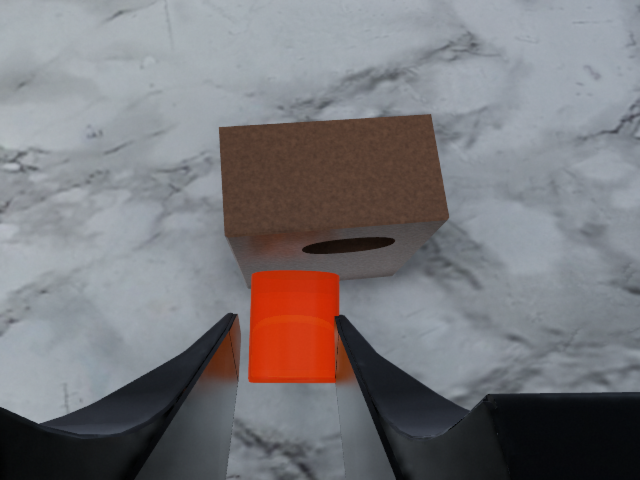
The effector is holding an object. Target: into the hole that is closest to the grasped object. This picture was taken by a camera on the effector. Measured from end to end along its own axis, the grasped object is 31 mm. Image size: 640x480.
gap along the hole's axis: 7 mm
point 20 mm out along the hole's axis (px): (356, 313)
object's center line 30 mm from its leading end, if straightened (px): (305, 379)

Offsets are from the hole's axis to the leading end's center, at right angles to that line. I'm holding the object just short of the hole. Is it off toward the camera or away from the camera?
It's off away from the camera.

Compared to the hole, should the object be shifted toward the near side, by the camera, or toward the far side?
Toward the near side, 3 mm.

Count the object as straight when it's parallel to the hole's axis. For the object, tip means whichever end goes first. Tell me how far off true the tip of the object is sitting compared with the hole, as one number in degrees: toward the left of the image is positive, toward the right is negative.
-6°

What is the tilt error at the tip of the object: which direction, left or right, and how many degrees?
Right, 6°
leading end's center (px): (295, 275)
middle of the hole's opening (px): (348, 245)
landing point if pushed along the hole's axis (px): (293, 254)
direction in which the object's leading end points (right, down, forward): [0.01, -0.96, 0.27]
